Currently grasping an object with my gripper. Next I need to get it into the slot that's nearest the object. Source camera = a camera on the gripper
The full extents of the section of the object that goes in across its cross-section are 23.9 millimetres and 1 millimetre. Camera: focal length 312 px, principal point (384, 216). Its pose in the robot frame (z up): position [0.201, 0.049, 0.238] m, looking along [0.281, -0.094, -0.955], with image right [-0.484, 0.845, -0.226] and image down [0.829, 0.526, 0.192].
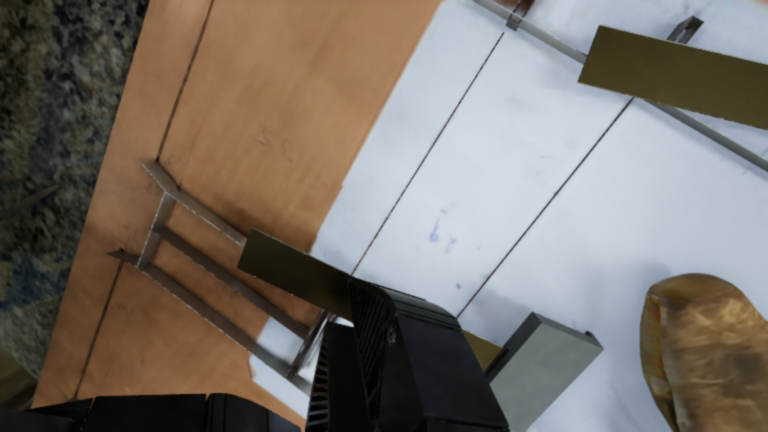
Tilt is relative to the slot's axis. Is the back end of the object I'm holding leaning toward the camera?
No.
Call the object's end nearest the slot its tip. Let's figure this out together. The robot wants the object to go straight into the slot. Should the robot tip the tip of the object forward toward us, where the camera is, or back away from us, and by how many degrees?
Back away from us, 12 degrees.
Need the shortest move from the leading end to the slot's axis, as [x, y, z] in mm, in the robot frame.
[0.2, 0.1, 0.3]
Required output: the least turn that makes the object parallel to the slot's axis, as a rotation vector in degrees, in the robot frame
[-14, -1, -3]
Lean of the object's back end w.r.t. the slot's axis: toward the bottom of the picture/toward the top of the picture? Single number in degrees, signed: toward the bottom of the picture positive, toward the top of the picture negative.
-6
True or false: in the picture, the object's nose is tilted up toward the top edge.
False
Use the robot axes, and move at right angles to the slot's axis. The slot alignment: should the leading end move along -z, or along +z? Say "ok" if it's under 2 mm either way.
ok
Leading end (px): (489, 363)
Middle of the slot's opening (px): (493, 366)
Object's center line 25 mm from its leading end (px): (445, 343)
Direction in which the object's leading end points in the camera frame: [0.89, 0.44, 0.06]
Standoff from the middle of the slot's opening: 2.6 mm
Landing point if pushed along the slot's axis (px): (493, 365)
